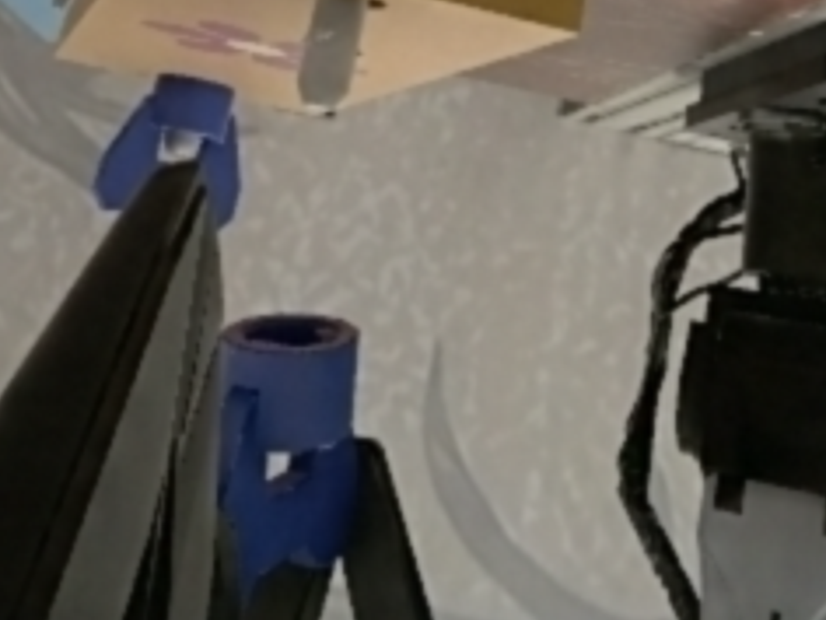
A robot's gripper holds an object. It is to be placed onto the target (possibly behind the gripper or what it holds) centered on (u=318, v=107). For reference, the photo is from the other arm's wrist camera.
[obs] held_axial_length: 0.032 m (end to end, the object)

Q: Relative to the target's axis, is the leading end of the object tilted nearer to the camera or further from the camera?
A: nearer
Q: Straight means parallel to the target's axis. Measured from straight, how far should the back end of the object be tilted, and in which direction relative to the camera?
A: 13°, toward the camera
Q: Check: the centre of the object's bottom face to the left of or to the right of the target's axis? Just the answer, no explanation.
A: right
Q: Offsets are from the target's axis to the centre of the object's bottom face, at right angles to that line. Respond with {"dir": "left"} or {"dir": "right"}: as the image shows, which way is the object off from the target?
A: {"dir": "right"}
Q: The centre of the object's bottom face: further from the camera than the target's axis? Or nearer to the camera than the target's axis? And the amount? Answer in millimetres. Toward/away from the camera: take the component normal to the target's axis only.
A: Unclear from this view: somewhere between 18.0 mm nearer and 3.0 mm further. A closer look or another angle would help.
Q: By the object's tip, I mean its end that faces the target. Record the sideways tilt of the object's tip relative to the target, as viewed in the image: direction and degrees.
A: Left, 8°
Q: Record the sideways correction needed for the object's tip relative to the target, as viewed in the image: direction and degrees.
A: Right, 8°
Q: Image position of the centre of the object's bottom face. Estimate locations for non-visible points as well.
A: [291, 330]
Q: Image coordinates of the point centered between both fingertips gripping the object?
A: [255, 481]
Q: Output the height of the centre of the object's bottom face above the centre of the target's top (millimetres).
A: 29.8 mm
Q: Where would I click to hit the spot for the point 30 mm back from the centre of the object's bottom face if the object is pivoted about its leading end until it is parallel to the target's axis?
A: [234, 591]
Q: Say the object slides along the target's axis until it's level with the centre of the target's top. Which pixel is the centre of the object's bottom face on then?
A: [339, 110]
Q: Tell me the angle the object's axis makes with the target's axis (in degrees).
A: 15 degrees
